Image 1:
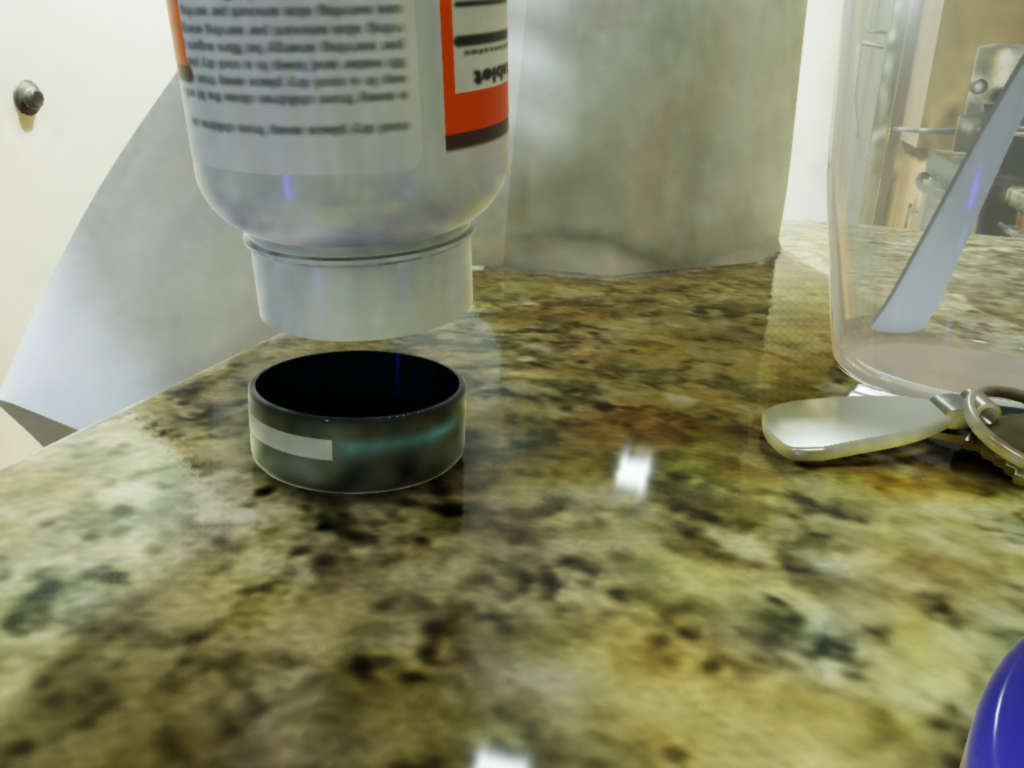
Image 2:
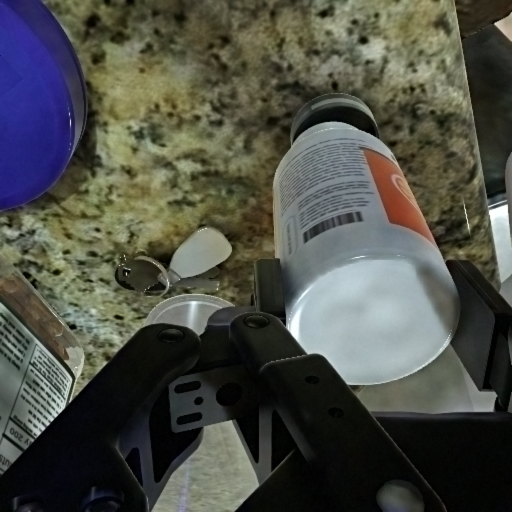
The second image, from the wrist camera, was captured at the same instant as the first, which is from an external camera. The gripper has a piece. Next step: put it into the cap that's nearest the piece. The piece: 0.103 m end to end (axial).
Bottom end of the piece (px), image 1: (367, 301)
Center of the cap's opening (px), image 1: (359, 380)
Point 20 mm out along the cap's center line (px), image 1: (358, 275)
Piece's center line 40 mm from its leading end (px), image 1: (346, 59)
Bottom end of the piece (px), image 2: (330, 162)
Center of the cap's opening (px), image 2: (335, 146)
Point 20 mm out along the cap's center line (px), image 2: (341, 171)
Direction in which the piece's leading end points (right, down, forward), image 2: [0.00, -0.58, 0.82]
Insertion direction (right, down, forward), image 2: [-0.01, -0.67, 0.74]
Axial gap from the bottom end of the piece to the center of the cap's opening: 1.63 cm
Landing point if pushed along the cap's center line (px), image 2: (325, 143)
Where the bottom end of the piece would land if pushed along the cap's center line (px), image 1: (368, 389)

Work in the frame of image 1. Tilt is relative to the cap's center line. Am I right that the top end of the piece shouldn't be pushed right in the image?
No

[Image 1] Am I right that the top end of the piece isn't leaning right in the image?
Yes

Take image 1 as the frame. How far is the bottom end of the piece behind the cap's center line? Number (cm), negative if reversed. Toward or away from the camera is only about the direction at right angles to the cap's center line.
-0.47

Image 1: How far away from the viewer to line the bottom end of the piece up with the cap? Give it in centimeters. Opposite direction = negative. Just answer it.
0.47

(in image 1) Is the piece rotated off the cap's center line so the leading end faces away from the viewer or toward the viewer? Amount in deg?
Away, 5°

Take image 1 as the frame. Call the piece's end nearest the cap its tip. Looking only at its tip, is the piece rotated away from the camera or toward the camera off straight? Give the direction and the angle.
Away from the camera, 5°

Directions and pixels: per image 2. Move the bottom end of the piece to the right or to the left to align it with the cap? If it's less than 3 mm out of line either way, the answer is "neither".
Right

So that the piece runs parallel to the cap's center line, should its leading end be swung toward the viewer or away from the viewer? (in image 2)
Toward

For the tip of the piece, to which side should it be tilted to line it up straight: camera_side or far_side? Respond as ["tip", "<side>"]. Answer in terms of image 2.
["tip", "camera_side"]
